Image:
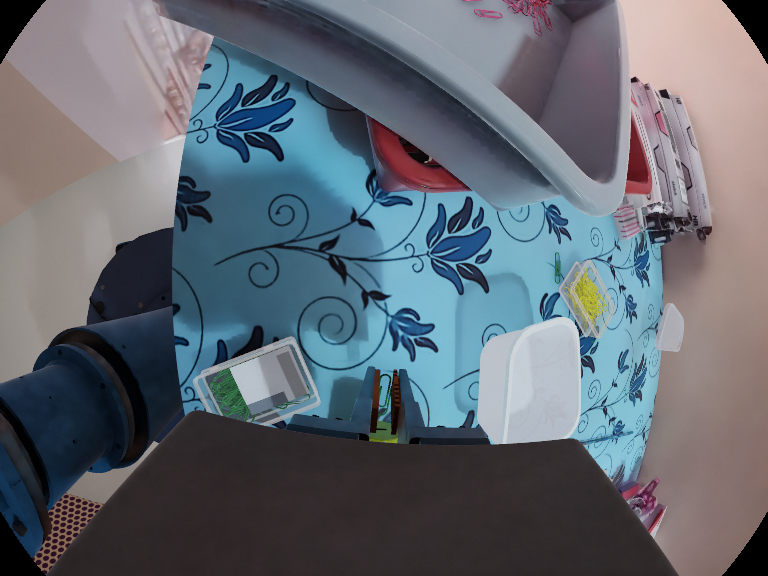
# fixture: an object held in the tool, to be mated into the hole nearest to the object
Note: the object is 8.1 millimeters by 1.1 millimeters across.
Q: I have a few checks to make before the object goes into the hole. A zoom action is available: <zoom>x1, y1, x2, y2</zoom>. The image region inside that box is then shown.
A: <zoom>320, 360, 420, 460</zoom>
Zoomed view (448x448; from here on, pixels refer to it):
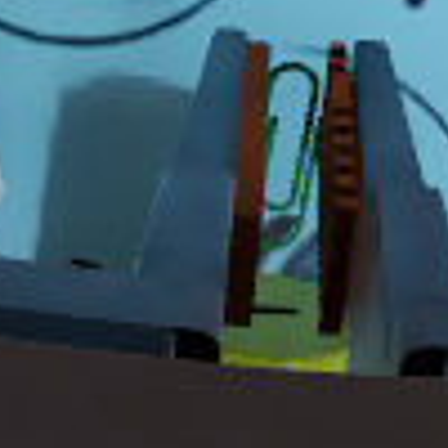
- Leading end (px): (266,249)
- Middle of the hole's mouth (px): (261,310)
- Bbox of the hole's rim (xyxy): [228, 306, 294, 314]
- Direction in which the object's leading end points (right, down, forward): [-0.16, 0.95, 0.26]
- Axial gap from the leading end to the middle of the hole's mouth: 10.1 mm
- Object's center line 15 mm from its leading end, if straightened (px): (285,142)
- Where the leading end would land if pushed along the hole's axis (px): (253,318)
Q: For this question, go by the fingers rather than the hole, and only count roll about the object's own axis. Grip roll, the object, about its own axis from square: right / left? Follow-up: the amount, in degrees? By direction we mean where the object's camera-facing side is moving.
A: Can't tell exactly from this view: probably between 17° left and 17° right. I'd look again from closer, or from another side.
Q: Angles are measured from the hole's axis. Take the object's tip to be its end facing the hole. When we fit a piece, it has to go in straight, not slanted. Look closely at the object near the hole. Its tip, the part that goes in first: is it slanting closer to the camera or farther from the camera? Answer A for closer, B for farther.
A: B
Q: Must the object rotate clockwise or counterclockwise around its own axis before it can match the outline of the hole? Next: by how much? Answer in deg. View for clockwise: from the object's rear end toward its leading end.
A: Can't tell exactly from this view: probably between 6° clockwise and 28° counterclockwise. I'd look again from closer, or from another side.
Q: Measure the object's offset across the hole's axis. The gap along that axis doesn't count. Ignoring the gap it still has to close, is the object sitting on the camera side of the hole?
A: Yes
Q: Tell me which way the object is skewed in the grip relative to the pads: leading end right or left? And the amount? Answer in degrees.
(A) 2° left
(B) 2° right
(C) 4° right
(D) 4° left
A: D
